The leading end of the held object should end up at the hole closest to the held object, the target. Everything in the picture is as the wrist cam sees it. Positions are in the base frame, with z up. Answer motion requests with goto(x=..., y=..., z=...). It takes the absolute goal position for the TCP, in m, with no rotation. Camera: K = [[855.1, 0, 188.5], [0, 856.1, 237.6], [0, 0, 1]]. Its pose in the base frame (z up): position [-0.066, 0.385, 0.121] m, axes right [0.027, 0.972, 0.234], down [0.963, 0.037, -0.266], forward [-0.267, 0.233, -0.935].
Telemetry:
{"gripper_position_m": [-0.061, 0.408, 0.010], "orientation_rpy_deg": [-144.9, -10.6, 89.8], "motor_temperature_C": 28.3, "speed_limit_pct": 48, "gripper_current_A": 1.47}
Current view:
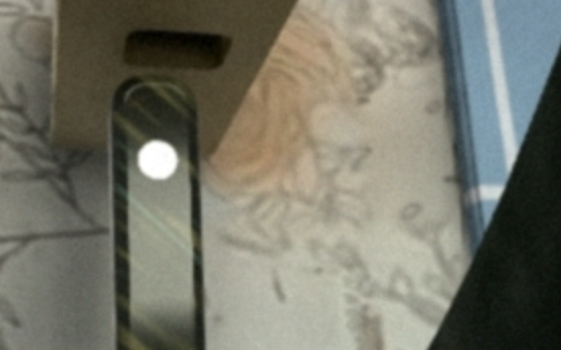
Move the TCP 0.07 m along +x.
goto(x=0.009, y=0.408, z=0.010)
